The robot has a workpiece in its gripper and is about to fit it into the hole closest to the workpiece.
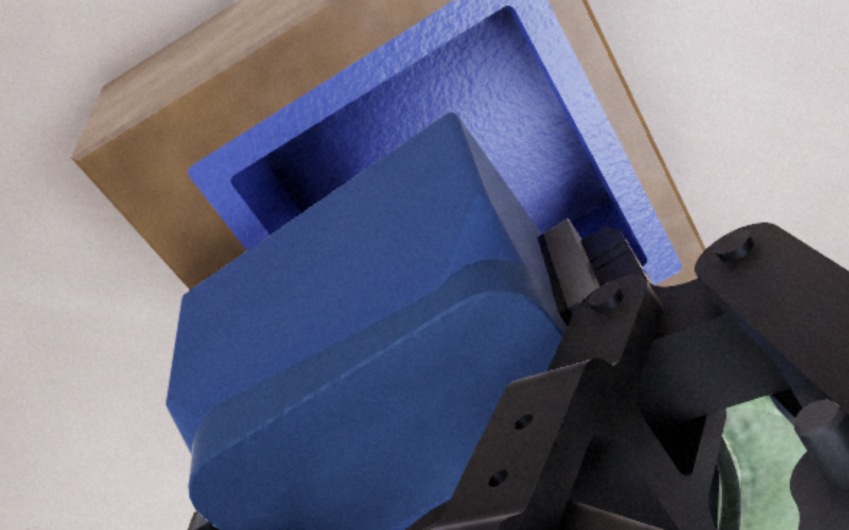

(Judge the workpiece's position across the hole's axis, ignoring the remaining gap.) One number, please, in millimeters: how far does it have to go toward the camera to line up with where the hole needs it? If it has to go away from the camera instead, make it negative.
+11 mm
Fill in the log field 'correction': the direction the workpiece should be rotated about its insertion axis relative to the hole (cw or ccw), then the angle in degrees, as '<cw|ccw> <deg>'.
cw 3.6
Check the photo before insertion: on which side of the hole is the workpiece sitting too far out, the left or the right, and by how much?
The left, 12 mm
